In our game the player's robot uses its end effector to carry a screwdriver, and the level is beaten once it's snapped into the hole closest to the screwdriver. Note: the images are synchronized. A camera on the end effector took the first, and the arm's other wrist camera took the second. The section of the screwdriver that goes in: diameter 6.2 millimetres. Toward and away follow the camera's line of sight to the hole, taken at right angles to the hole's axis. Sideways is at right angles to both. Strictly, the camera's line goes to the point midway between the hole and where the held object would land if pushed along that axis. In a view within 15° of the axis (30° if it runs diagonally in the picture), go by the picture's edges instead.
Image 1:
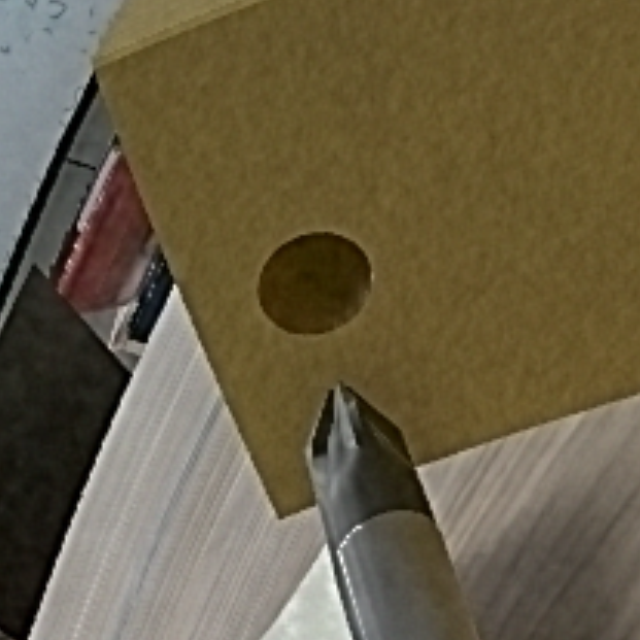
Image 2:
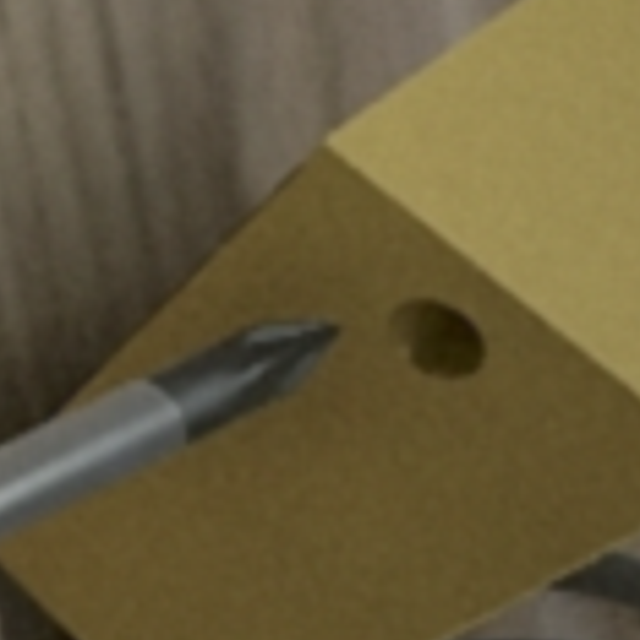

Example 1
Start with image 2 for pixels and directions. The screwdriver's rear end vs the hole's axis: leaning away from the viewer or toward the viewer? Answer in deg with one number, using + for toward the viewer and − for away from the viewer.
-9
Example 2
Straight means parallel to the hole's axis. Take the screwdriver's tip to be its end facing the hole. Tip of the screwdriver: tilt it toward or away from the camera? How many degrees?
Away, 9°
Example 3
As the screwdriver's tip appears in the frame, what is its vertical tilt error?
Tip tilted down
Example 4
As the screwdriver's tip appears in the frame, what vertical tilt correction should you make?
Tip tilted up
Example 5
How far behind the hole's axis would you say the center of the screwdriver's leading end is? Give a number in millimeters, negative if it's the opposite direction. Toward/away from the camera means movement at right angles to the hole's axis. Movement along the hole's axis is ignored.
0
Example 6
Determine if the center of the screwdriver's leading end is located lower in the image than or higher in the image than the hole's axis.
Higher
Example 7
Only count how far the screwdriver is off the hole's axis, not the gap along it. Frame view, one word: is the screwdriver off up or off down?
up
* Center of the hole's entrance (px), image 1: [314, 284]
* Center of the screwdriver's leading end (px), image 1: [339, 390]
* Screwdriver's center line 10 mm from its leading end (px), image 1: [370, 494]
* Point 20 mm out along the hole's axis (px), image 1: [298, 464]
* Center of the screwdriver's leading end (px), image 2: [333, 328]
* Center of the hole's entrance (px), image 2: [435, 339]
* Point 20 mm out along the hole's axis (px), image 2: [252, 476]
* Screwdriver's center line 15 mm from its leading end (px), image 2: [157, 415]
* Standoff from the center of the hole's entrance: 5 mm
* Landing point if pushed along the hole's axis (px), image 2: [378, 294]
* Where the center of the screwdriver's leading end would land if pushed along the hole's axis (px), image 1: [341, 348]
